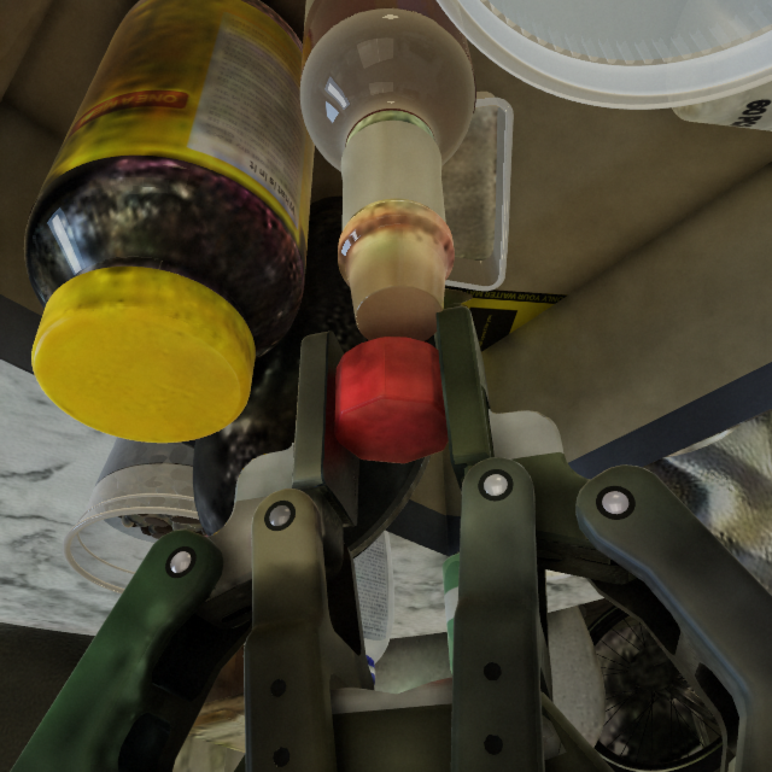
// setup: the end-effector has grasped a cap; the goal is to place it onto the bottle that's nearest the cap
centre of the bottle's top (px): [399, 318]
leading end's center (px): [393, 374]
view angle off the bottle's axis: 45°
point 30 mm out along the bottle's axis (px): [406, 437]
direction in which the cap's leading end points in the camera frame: [-0.02, -0.81, 0.59]
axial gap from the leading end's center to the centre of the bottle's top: 7 mm
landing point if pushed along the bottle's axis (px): [392, 349]

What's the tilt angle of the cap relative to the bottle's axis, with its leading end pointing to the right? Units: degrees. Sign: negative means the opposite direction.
1

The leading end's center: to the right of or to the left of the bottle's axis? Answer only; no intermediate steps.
left

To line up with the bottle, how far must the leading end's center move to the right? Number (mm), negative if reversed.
2

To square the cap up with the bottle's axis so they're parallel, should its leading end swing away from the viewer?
yes

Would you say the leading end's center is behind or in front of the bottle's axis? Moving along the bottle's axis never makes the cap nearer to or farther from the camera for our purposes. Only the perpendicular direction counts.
behind
